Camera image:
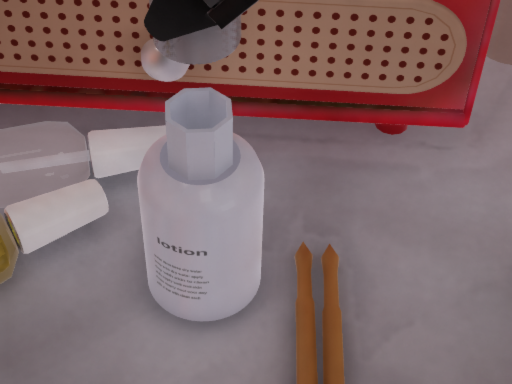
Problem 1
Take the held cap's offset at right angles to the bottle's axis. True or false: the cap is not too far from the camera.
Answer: False
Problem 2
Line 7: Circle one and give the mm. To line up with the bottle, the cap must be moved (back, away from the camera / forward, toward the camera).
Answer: Forward, toward the camera, 15.3 mm
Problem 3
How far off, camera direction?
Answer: 15.3 mm too far from the camera.
